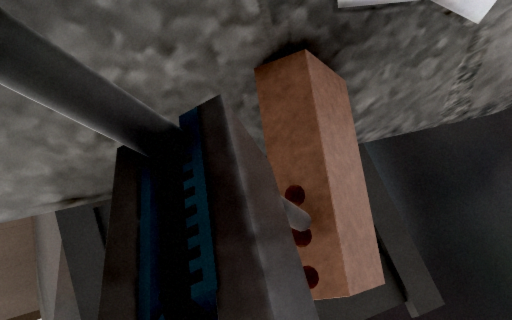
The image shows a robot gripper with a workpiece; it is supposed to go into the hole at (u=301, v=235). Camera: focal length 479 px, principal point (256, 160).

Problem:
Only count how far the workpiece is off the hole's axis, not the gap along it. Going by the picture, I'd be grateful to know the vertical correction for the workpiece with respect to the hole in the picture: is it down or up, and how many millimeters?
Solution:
Down, 5.2 mm

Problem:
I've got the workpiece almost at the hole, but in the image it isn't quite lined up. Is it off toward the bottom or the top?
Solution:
top

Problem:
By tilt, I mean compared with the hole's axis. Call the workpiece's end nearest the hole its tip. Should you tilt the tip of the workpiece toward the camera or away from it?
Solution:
toward

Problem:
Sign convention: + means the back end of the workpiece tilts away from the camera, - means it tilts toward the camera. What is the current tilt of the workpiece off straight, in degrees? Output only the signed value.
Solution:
-10.2

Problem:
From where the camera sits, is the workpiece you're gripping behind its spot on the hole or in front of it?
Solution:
In front

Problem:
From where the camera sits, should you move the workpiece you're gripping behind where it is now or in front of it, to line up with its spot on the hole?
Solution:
Behind

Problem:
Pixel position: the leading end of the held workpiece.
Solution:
(303, 222)

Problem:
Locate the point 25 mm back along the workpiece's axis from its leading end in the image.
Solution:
(284, 211)

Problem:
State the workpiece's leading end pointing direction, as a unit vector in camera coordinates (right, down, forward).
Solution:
[0.33, 0.26, 0.91]

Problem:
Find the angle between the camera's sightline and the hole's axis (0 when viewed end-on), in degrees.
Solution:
24.5

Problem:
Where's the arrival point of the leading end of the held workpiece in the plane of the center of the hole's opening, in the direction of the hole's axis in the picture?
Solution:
(308, 222)

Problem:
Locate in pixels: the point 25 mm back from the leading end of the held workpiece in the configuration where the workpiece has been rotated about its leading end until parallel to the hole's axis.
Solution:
(272, 221)
